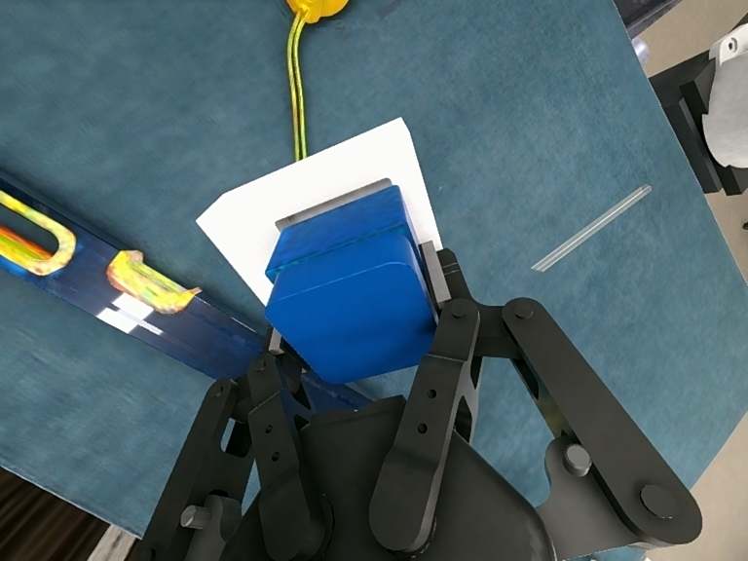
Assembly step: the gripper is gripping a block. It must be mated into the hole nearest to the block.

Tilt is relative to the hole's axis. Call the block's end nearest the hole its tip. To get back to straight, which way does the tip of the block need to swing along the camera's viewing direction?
Away from the camera
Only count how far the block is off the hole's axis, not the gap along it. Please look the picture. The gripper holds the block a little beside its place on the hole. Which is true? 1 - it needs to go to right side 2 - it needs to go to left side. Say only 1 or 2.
2
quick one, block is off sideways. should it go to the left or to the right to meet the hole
to the left
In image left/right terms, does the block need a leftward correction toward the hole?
Yes
